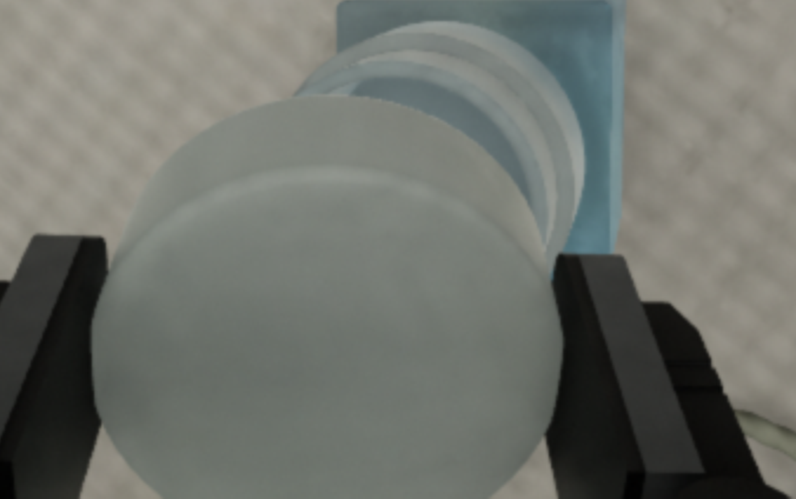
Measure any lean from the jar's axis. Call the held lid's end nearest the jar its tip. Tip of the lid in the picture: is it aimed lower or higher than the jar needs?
higher
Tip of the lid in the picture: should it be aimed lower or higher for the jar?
lower
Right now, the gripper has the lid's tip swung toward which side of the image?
Left
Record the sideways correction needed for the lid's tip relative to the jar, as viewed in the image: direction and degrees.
Right, 13°
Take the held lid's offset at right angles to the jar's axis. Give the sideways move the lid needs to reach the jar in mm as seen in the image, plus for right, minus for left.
-0.6 mm
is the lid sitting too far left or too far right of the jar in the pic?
too far right
